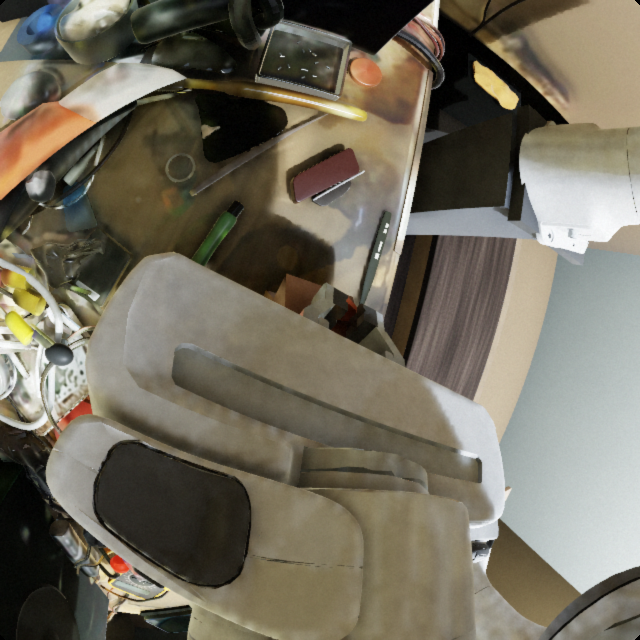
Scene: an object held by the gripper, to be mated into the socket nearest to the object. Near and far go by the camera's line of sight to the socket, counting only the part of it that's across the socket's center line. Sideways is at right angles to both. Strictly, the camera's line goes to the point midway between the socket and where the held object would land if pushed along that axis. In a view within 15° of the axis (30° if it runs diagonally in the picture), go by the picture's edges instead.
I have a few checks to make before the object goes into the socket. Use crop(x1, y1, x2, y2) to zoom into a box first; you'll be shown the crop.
crop(280, 270, 380, 370)
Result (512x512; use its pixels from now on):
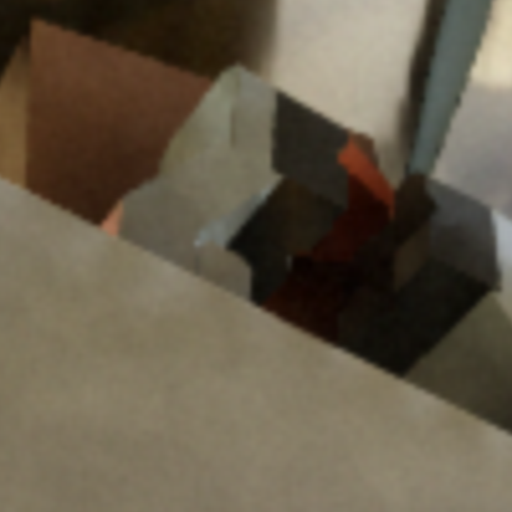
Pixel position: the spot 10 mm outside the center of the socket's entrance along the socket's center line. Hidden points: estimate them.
(367, 230)
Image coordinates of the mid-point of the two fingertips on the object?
(343, 176)
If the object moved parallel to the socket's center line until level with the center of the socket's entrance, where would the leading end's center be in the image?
(292, 250)
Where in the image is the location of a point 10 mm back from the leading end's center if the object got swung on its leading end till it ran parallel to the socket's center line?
(346, 176)
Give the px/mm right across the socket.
8.4
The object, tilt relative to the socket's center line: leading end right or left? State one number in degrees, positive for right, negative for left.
-2
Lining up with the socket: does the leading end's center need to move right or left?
right
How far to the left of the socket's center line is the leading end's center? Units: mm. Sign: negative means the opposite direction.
6
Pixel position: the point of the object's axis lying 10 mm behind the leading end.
(348, 178)
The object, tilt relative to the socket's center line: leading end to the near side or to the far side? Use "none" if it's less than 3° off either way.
none
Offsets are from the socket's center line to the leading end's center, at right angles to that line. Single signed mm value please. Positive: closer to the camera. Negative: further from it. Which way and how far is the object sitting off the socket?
-2
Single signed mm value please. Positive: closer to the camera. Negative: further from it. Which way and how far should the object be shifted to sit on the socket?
2
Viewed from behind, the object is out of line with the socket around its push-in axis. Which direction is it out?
Clockwise
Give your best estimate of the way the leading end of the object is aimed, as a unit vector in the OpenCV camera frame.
[-0.46, 0.63, 0.62]
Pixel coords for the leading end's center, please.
(305, 233)
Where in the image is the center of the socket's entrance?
(324, 286)
